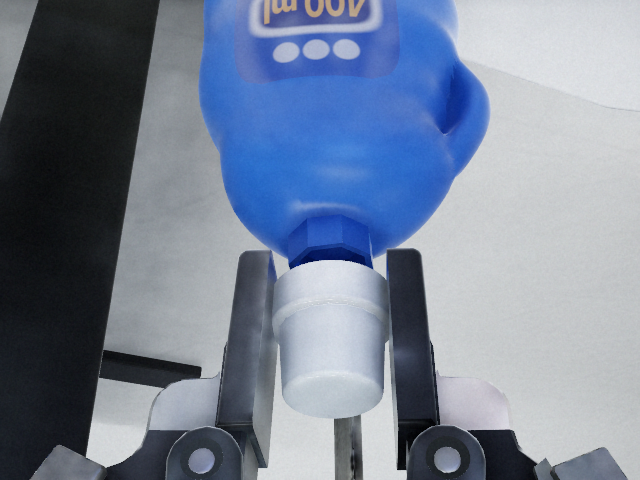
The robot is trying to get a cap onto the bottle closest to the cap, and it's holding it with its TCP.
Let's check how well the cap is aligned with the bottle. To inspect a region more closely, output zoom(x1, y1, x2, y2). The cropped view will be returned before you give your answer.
zoom(120, 50, 470, 400)
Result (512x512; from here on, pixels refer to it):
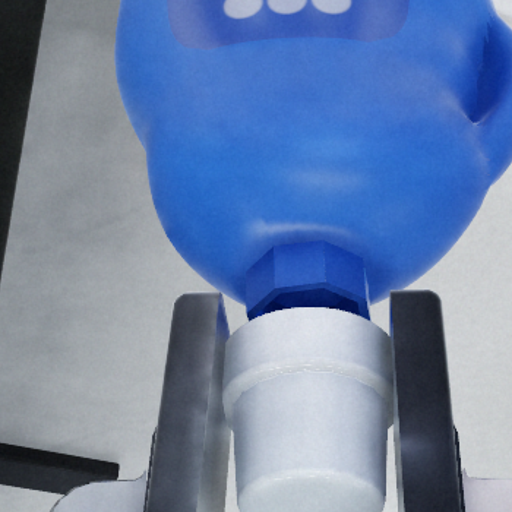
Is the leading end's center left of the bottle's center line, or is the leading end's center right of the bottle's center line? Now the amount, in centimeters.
Left, 0.02 cm
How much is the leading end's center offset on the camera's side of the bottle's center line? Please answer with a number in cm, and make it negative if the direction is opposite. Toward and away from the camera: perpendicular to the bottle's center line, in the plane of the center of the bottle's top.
0.84
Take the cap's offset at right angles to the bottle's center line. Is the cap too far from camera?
No
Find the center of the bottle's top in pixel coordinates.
(309, 321)
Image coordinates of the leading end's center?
(309, 357)
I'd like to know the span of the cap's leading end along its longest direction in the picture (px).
176 px
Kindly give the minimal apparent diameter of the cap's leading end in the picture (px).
99 px
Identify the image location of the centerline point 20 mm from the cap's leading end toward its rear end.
(311, 484)
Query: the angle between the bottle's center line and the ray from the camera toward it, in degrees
55°
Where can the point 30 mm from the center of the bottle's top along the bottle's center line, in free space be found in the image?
(315, 498)
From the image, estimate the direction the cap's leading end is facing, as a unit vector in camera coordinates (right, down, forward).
[-0.01, -0.79, 0.62]
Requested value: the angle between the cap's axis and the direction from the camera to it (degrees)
56°
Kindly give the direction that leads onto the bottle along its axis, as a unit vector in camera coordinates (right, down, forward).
[-0.02, -0.79, 0.61]
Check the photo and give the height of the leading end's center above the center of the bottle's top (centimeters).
1.23 cm
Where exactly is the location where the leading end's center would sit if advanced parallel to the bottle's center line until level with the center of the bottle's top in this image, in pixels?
(306, 288)
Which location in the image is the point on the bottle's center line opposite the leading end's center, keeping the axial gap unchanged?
(311, 389)
